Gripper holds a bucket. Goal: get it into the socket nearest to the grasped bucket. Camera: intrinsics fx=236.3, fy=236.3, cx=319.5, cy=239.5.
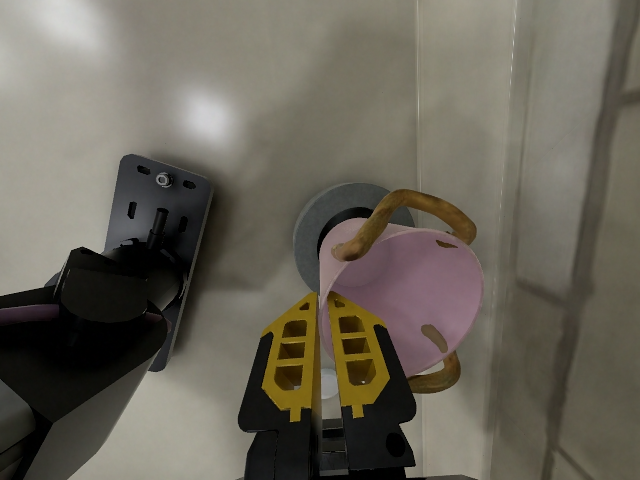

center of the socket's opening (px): [357, 247]
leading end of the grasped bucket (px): [356, 254]
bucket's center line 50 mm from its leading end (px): [377, 279]
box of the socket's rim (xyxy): [317, 207, 395, 285]
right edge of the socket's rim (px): [395, 246]
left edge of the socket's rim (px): [316, 249]
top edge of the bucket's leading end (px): [358, 217]
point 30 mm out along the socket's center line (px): [367, 257]
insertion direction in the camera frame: [-0.14, -0.24, 0.96]
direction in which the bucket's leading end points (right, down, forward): [-0.17, -0.32, 0.93]
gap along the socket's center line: 5.8 mm
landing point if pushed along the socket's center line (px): [354, 252]
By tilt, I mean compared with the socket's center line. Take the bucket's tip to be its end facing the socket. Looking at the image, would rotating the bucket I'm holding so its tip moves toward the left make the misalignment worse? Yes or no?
Yes
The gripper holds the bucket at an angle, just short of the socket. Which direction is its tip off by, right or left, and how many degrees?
Left, 2 degrees
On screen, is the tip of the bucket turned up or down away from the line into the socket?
up
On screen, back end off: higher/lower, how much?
Lower, 5°
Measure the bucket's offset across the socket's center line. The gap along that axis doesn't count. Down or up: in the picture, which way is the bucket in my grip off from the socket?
down
